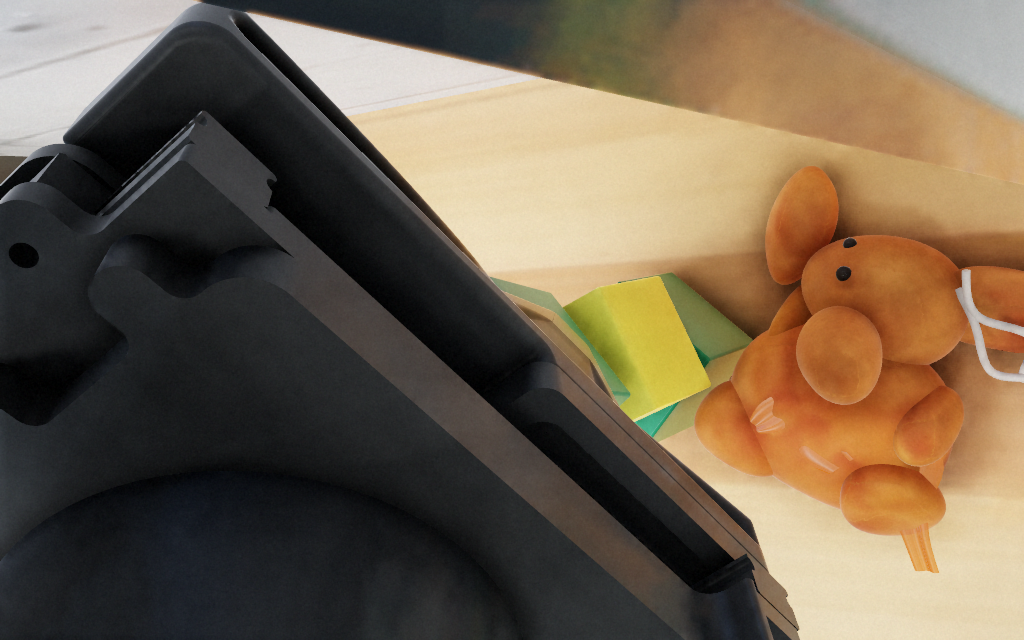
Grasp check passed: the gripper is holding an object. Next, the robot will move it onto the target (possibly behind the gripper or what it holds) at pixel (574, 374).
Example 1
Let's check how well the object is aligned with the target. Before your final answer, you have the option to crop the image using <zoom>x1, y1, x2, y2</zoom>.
<zoom>370, 140, 750, 520</zoom>
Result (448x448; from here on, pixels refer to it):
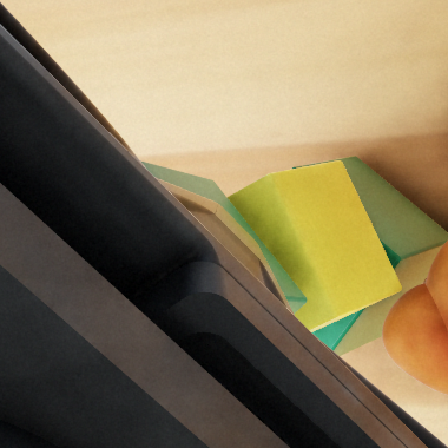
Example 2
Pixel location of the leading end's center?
[205, 290]
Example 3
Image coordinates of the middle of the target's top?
[240, 276]
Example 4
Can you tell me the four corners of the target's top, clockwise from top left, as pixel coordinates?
[150, 238], [270, 171], [338, 317], [212, 376]
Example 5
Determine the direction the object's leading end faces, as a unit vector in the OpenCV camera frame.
[0.48, 0.10, 0.87]
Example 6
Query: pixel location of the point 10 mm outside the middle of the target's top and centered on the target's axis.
[211, 285]
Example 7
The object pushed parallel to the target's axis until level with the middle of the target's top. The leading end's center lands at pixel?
[219, 286]
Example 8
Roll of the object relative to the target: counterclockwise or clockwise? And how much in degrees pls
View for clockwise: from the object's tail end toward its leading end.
Counterclockwise, 18°
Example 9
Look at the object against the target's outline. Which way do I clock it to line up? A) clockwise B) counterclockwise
A
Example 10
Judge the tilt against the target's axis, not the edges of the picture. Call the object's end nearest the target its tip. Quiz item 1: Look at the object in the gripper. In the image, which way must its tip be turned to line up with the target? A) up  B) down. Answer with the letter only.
A
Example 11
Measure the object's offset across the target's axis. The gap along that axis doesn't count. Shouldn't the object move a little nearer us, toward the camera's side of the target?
Yes
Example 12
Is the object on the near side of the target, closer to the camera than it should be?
No
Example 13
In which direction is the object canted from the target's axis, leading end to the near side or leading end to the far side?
Far side
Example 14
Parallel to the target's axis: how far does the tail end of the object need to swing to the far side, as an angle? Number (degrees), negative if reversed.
9
